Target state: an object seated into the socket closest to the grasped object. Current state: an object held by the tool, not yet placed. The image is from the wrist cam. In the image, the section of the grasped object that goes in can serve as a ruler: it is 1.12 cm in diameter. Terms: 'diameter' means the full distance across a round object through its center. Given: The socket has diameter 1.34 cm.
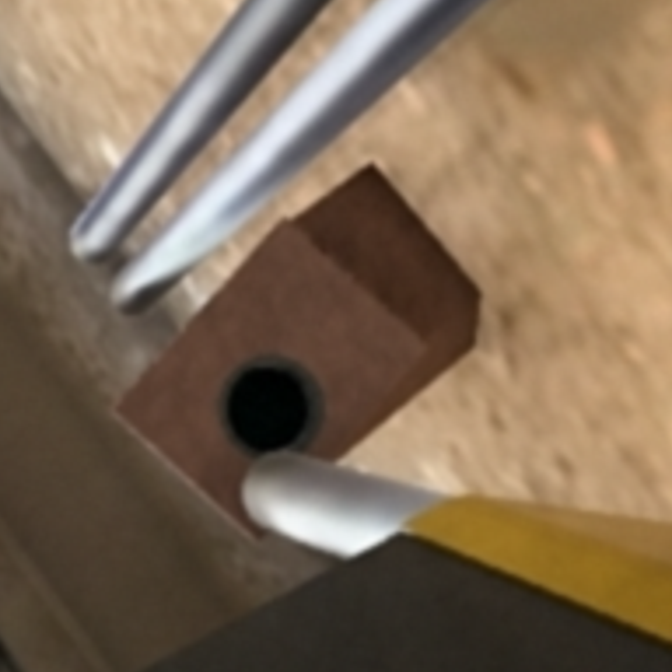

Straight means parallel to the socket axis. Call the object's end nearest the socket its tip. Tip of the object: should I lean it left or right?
Right.
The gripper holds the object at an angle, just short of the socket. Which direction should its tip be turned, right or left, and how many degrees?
Right, 19 degrees
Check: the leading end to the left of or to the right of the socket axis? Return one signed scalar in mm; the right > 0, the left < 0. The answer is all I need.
-0.3
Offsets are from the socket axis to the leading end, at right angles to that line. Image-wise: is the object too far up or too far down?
Too far down
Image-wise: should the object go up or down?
Up
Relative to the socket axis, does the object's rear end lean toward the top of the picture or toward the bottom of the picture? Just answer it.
Down
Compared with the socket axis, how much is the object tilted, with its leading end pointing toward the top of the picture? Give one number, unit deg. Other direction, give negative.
6
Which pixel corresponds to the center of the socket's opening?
x=271, y=408
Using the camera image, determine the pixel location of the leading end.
x=279, y=490
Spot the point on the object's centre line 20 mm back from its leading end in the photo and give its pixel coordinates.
x=343, y=511
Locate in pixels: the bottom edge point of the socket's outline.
x=271, y=453
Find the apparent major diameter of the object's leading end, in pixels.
81
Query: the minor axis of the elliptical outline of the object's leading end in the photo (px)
71
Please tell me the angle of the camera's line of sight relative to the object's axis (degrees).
26
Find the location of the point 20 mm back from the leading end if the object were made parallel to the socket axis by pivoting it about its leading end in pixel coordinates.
x=294, y=494
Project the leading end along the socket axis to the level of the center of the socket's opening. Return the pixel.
x=270, y=487
